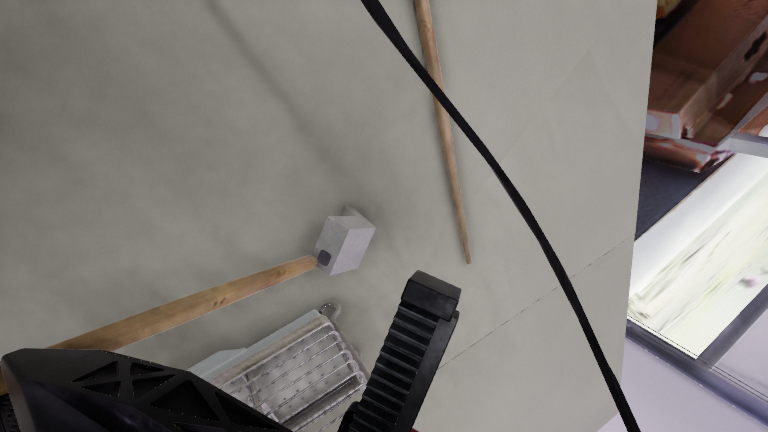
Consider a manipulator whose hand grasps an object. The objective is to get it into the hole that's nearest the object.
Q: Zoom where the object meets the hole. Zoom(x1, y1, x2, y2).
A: zoom(260, 210, 360, 310)
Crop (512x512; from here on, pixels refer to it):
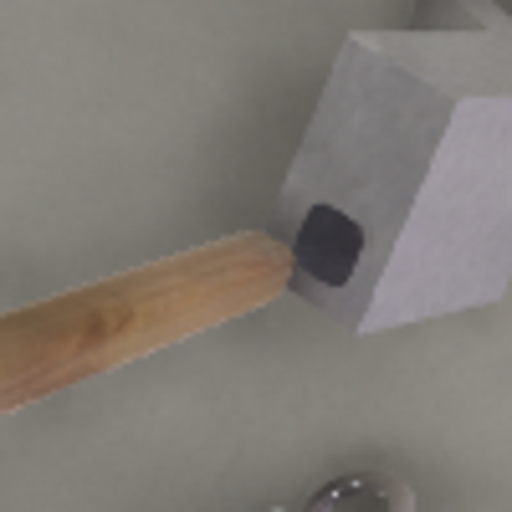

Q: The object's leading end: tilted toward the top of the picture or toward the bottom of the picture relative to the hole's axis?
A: Up

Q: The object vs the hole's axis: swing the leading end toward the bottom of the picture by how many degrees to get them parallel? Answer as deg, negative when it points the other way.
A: 5

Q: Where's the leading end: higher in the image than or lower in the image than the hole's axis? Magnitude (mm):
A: Lower, 0.9 mm

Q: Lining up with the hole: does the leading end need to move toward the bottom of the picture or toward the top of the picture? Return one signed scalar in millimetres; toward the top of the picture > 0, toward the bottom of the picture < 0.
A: 0.9

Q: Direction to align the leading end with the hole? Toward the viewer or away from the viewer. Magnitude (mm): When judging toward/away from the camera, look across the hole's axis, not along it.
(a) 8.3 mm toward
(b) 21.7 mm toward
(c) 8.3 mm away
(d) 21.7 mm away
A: a

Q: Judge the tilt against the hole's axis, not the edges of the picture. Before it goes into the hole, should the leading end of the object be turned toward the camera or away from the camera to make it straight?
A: toward

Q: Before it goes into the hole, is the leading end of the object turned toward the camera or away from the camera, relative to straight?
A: away
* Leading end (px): (266, 263)
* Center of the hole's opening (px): (328, 244)
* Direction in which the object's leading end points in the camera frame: [0.27, -0.06, 0.96]
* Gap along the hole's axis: 1.1 mm
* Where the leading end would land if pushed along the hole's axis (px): (272, 262)
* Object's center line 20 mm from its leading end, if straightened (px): (161, 282)
